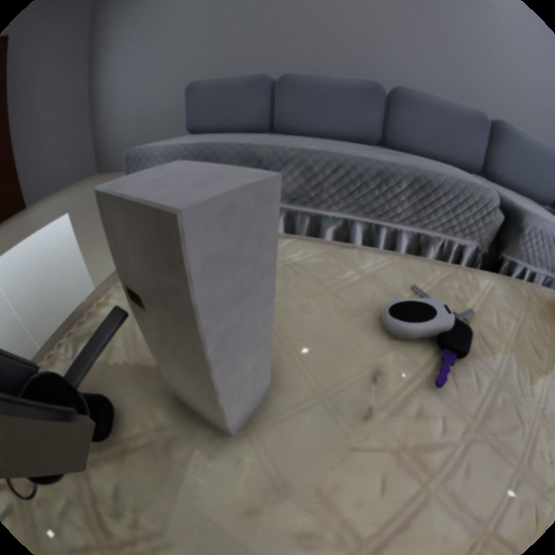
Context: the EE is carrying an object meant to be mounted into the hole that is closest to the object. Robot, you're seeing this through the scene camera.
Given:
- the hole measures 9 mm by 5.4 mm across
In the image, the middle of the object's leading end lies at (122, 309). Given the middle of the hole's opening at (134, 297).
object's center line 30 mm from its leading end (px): (70, 383)
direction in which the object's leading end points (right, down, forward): [0.36, -0.69, 0.63]
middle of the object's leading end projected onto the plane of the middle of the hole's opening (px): (132, 302)
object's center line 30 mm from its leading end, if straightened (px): (51, 362)
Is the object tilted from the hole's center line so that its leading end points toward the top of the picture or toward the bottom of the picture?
up
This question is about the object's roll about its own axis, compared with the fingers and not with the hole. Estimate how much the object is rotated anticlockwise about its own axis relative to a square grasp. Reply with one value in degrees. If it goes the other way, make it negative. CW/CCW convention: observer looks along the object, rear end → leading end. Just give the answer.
-15
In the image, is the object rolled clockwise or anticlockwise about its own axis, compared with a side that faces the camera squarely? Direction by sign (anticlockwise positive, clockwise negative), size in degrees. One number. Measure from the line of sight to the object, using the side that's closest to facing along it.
35
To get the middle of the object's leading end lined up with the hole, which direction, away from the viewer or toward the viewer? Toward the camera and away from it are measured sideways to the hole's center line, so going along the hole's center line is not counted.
toward
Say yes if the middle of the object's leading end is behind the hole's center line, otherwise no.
yes
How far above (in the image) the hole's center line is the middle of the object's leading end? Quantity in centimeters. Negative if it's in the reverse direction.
-0.09
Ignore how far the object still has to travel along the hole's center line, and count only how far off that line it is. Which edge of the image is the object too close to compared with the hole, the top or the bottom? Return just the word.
bottom
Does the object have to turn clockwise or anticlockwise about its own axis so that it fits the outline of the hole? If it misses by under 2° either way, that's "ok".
anticlockwise
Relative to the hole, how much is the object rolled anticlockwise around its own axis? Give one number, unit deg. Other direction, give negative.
-13
